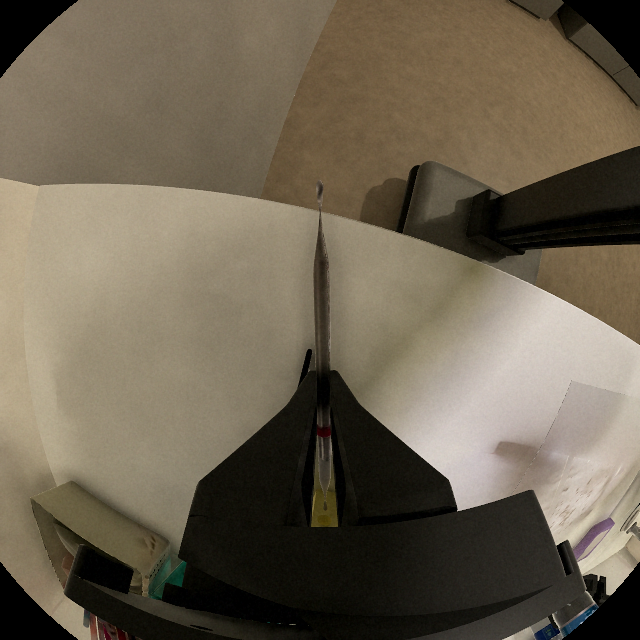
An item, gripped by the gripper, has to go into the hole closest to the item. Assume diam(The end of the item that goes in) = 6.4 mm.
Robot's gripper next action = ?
Tilt the item's back end 12° right and 12° away from the camera, pivoting on its leading end. Move the item 1.9 mm right and 5.8 mm towards the camera. Then push it straight in.
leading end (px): [325, 510]
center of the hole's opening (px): [324, 520]
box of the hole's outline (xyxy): [317, 514, 331, 525]
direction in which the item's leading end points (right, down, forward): [0.02, 0.96, 0.29]
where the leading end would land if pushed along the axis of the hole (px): [324, 513]
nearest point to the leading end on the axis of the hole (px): [325, 517]
